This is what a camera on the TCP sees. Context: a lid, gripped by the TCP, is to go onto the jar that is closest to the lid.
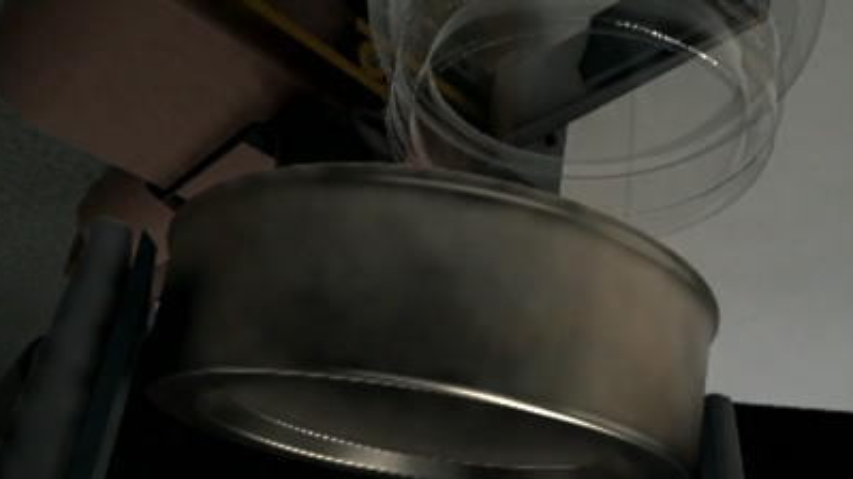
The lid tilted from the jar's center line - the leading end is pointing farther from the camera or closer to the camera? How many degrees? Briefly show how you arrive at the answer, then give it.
Leading end at (439, 308)
20 mm back along its center line: (415, 447)
If it were straight, that would be at (416, 447)
The difference has a component of 0.6 px farther from the camera
At about 1.55 px/mm, that's 0.6 / 1.55 = 0.4 mm
Its rear end leans asin(0.4 / 20) = 1° that way, so its leading end points closer to the camera
Answer: 1° closer
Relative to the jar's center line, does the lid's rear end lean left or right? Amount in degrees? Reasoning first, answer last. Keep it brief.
Leading end at (439, 308)
20 mm back along its center line: (415, 447)
If it were straight, that would be at (416, 447)
The difference has a component of 1.1 px left
At about 7.47 px/mm, that's 1.1 / 7.47 = 0.1 mm
Its rear end leans asin(0.1 / 20) = 0° that way
Answer: 0°
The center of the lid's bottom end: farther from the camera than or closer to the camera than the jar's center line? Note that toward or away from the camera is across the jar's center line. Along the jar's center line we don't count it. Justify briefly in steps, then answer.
Leading end at (439, 308), jar at (569, 160)
Gap along the axis ≈ 32.4 mm
Pushed straight on, it lands at (470, 113)
Its miss has a component of 36.4 px closer to the camera
Scale that way ≈ 3.88 px/mm
Offset = 36.4 / 3.88 = 9.4 mm
Answer: Closer
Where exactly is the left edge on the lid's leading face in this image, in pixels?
(187, 274)
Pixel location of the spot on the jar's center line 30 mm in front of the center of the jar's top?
(549, 331)
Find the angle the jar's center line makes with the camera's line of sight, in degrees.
56
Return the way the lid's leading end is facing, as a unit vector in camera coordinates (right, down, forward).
[0.16, -0.95, 0.25]
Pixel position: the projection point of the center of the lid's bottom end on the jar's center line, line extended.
(547, 346)
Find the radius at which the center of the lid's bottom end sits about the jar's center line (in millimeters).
18.9
